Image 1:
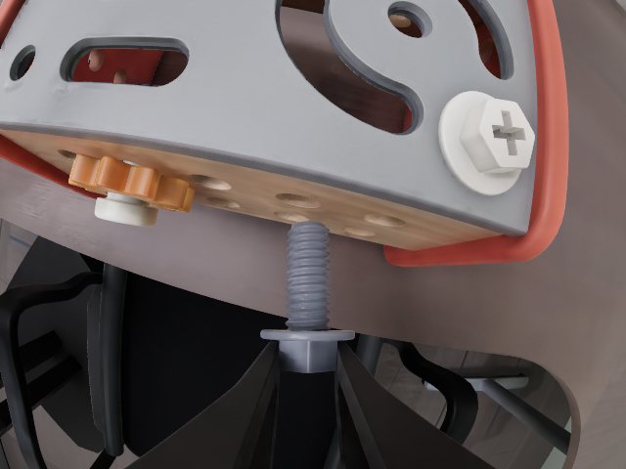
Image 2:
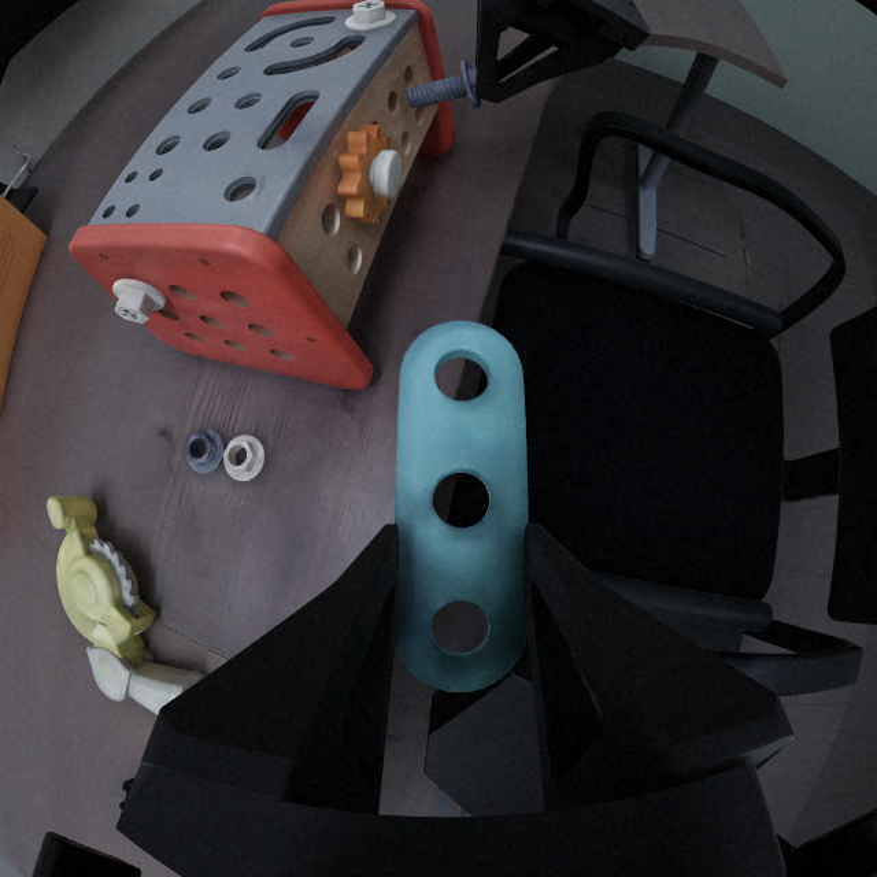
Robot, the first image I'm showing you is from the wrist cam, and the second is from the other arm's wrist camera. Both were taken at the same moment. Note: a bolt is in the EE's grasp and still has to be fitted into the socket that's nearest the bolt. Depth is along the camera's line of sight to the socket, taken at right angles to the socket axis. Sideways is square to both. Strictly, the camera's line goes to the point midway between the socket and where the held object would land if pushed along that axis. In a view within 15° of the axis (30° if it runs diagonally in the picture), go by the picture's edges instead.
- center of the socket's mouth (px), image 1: x=297, y=200
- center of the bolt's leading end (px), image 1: x=309, y=226
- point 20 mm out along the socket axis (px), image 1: x=287, y=252
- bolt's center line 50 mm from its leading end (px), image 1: x=308, y=362
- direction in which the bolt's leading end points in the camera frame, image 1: [0.01, -0.95, 0.30]
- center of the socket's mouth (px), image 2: x=393, y=103
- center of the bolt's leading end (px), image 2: x=409, y=98
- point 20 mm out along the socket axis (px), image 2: x=424, y=101
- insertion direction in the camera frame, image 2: [-0.95, -0.19, 0.23]
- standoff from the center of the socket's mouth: 8.5 mm
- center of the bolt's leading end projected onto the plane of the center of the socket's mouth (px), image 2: x=396, y=99
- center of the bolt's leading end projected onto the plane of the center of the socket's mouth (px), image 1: x=314, y=205

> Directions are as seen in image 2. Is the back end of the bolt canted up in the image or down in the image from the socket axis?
up

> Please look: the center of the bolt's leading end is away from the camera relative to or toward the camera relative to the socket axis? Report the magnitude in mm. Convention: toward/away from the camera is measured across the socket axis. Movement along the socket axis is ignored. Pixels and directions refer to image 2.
away, 5.9 mm

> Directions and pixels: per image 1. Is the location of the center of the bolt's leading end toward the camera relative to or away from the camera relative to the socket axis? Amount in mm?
away, 1.2 mm
